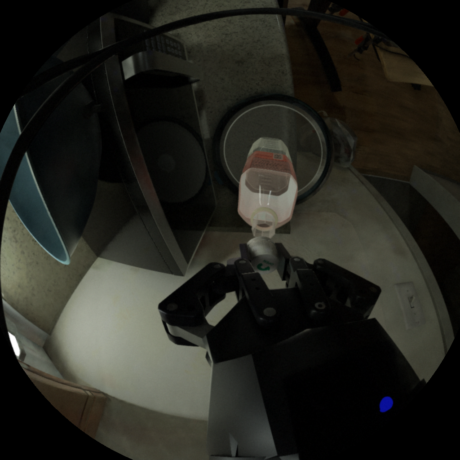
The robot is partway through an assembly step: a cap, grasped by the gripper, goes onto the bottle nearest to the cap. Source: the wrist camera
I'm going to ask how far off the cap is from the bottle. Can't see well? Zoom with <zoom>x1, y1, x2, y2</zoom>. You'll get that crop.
<zoom>220, 180, 320, 280</zoom>
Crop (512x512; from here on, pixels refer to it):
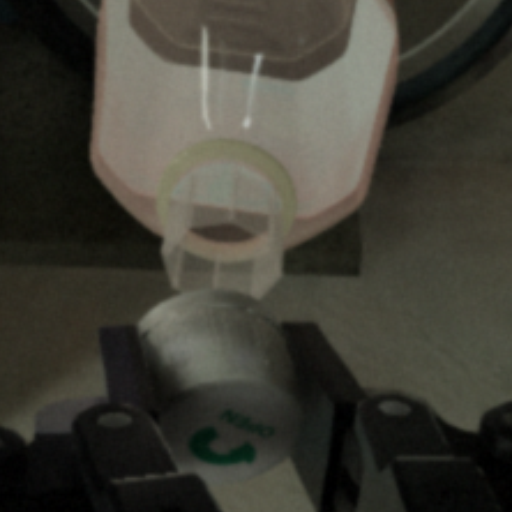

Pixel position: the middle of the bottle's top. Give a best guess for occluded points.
(222, 264)

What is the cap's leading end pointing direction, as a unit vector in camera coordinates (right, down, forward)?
[-0.01, -0.61, 0.79]

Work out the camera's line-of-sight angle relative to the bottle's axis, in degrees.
41.3°

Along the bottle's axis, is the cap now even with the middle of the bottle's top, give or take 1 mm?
No

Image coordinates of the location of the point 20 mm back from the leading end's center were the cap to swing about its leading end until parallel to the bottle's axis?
(192, 428)

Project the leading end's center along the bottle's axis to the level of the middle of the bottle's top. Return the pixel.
(211, 286)

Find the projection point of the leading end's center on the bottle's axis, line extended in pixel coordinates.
(215, 327)

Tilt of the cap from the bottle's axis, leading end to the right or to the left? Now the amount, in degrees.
Left, 12.9°

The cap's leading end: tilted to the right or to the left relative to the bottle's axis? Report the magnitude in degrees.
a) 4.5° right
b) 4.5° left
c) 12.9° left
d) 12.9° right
c

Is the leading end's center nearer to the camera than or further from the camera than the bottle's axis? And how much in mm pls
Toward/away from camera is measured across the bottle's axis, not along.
Further, 6 mm

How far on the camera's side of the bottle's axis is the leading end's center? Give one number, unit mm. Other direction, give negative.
-6

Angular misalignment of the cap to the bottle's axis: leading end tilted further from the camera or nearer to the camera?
Further

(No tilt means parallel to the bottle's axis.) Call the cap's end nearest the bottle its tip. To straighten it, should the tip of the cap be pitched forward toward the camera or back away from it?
The tip should be pitched forward toward the camera.

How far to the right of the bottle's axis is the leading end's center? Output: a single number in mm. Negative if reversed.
-2
